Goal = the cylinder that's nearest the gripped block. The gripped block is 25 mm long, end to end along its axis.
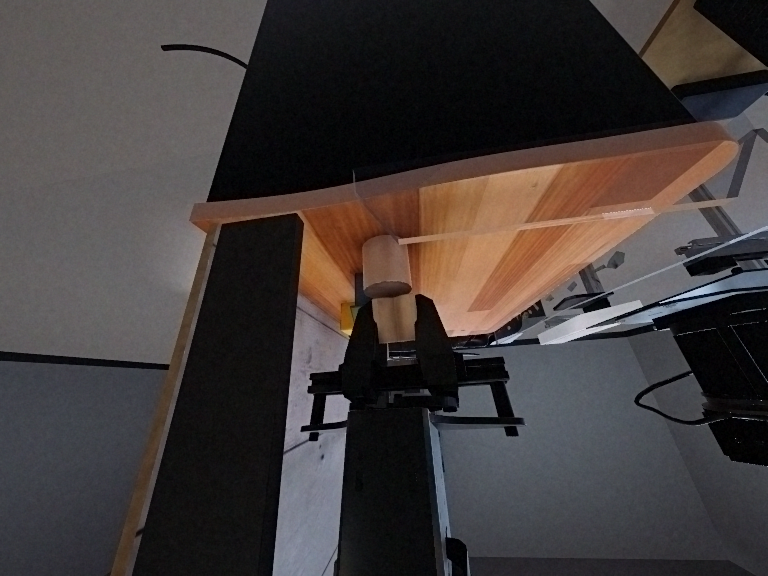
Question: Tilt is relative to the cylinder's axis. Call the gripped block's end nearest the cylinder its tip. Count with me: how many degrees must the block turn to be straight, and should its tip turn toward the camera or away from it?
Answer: 10 degrees, away from the camera.
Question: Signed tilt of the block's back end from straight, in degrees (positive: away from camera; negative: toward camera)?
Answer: +10°
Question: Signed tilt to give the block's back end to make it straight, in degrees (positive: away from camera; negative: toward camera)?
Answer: -10°
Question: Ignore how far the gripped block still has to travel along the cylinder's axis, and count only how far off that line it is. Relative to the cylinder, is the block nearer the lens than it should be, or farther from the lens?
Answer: Farther
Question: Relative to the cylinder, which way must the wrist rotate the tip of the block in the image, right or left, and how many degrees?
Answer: Right, 2 degrees
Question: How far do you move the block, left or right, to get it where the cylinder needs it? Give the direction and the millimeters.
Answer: 4 mm left
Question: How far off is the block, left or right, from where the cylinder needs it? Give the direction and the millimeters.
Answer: 4 mm right
